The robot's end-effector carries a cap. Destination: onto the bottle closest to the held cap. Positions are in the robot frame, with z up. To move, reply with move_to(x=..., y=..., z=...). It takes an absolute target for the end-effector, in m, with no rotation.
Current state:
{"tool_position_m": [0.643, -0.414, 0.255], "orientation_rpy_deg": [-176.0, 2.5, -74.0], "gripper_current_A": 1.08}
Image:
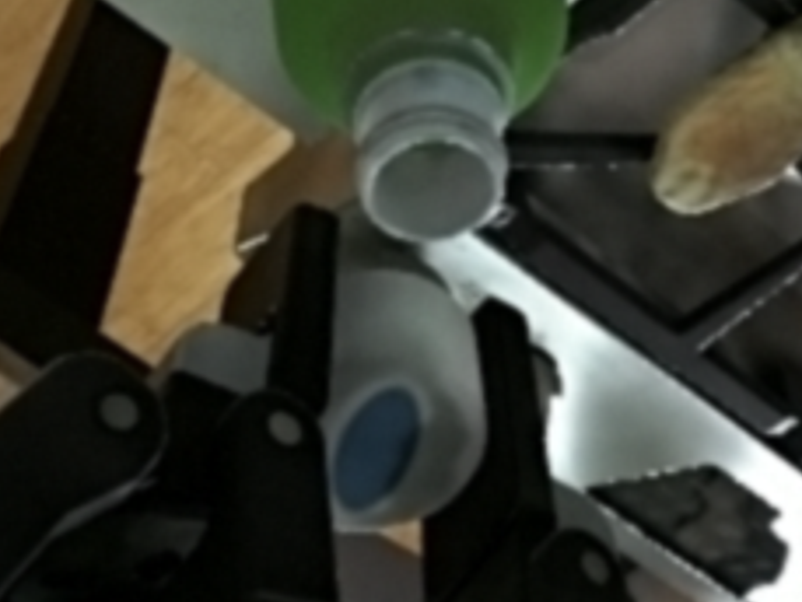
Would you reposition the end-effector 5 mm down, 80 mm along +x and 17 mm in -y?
move_to(x=0.723, y=-0.431, z=0.250)
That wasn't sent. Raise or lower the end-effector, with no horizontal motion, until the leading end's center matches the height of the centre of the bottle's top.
move_to(x=0.643, y=-0.414, z=0.214)
